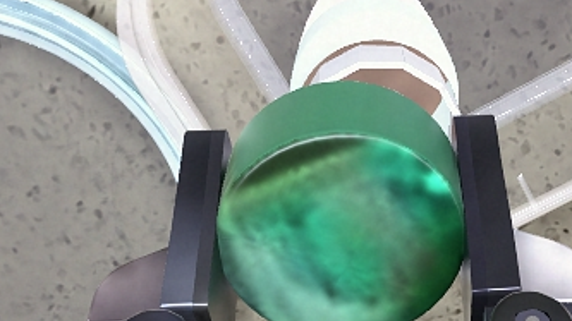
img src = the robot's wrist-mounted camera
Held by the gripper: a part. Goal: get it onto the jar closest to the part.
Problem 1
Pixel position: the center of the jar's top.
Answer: (379, 142)

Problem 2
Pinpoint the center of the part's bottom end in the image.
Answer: (343, 185)

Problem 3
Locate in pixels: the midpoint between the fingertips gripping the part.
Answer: (344, 151)

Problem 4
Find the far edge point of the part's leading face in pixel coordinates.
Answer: (348, 278)

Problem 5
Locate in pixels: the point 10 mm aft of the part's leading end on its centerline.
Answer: (342, 218)

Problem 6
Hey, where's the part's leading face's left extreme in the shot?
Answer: (225, 189)

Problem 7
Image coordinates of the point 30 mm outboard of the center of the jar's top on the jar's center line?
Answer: (385, 199)

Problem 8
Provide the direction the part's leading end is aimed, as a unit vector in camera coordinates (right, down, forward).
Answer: [-0.02, -0.48, 0.88]

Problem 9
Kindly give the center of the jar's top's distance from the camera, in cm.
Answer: 18.3 cm

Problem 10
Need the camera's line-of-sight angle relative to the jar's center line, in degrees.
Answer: 20 deg

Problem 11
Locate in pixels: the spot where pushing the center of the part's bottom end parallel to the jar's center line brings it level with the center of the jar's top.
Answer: (344, 132)

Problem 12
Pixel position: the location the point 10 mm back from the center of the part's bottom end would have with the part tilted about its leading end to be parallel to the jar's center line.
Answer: (343, 208)

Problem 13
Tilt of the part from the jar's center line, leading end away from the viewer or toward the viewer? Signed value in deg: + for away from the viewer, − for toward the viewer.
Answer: -11

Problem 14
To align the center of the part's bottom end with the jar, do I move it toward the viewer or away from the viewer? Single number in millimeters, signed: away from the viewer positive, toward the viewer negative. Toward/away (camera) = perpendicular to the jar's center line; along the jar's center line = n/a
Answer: +3

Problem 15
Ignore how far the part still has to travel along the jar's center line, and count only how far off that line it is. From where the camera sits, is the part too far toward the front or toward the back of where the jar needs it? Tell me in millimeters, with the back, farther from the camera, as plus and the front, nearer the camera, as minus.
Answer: -3 mm
